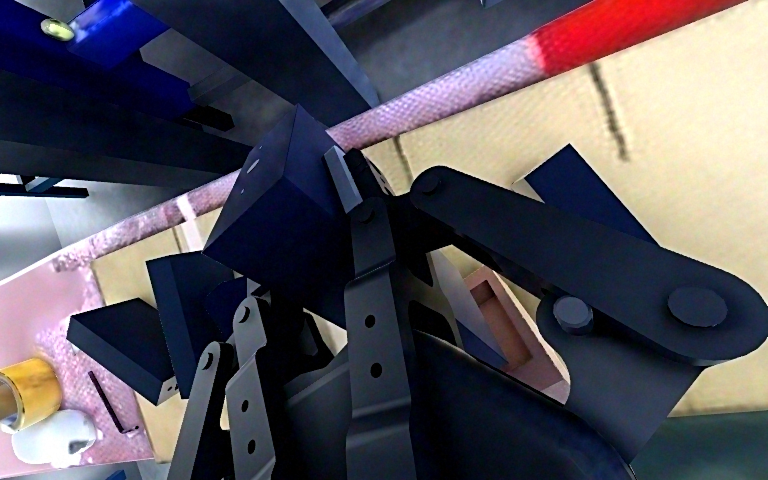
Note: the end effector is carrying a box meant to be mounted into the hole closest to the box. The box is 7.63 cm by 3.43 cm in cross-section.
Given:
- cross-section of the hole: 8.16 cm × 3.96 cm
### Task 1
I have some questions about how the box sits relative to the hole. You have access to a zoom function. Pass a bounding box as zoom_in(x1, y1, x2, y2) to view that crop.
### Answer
zoom_in(230, 20, 650, 440)
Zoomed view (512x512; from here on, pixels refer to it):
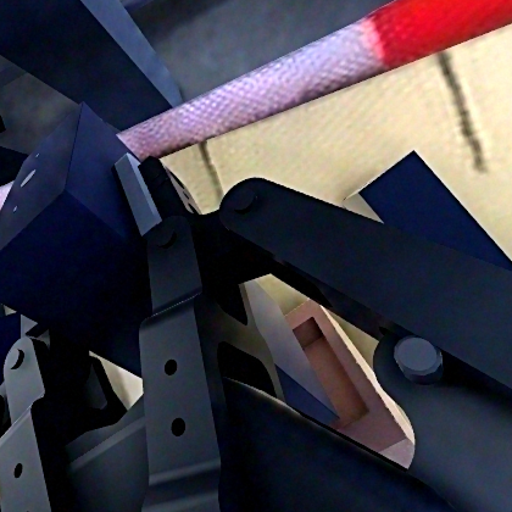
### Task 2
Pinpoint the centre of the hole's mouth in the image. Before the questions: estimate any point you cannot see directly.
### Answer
x=307, y=373
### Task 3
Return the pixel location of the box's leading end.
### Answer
x=277, y=368
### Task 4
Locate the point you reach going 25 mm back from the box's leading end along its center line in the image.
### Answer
x=254, y=349
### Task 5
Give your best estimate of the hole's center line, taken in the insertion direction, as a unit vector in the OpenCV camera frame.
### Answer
[0.67, 0.66, 0.34]
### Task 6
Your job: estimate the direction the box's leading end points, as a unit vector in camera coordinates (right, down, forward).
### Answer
[0.61, 0.55, 0.57]
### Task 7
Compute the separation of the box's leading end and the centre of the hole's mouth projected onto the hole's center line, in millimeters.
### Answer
26.6
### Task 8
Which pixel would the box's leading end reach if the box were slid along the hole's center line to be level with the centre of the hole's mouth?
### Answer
x=304, y=394
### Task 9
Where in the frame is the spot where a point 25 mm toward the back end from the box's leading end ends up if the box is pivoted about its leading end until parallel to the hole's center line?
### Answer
x=249, y=341
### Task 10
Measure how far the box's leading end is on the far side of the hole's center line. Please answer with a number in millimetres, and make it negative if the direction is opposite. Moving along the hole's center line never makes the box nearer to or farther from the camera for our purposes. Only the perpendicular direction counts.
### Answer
-9.4
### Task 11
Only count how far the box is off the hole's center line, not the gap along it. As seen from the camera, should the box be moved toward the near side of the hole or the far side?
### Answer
far
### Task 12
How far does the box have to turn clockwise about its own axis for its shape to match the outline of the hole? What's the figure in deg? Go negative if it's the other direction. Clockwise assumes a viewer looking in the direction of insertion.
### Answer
-1
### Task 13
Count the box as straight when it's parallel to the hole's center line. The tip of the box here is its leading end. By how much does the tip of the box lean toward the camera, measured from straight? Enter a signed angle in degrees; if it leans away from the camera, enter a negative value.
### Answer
-15°
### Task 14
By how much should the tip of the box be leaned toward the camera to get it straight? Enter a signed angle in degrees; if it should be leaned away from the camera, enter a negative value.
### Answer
15°
